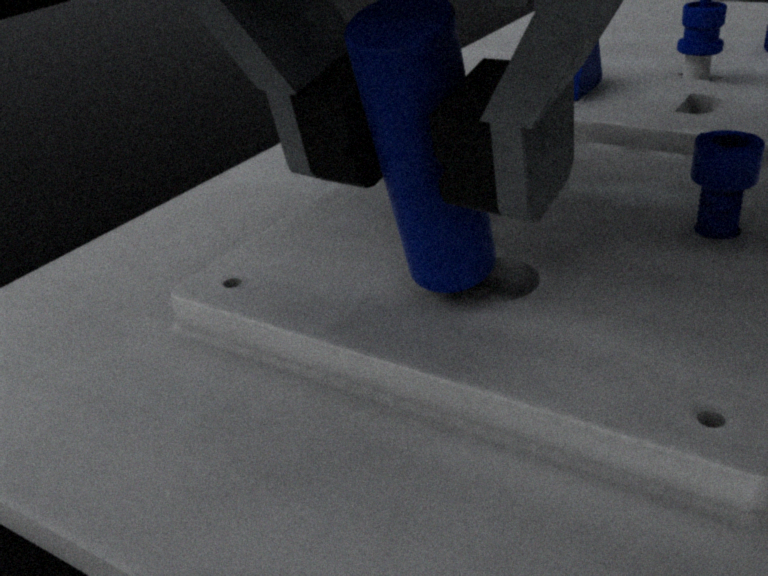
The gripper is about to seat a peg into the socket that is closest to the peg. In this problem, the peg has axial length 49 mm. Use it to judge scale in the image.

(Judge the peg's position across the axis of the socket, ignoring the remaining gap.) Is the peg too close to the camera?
Yes.
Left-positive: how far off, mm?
8 mm
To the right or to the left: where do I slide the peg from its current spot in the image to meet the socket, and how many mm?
To the right, 8 mm
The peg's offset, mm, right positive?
-8 mm
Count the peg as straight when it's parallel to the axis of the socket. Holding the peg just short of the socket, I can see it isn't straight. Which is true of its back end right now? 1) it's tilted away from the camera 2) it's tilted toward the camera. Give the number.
2
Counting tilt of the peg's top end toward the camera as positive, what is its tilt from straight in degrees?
16.5°
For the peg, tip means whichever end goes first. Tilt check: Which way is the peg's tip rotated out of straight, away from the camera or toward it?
The tip is rotated 16.5° away from the camera.
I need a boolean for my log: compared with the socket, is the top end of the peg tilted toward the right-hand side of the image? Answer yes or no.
no
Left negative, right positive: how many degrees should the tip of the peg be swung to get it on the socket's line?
-7.4°
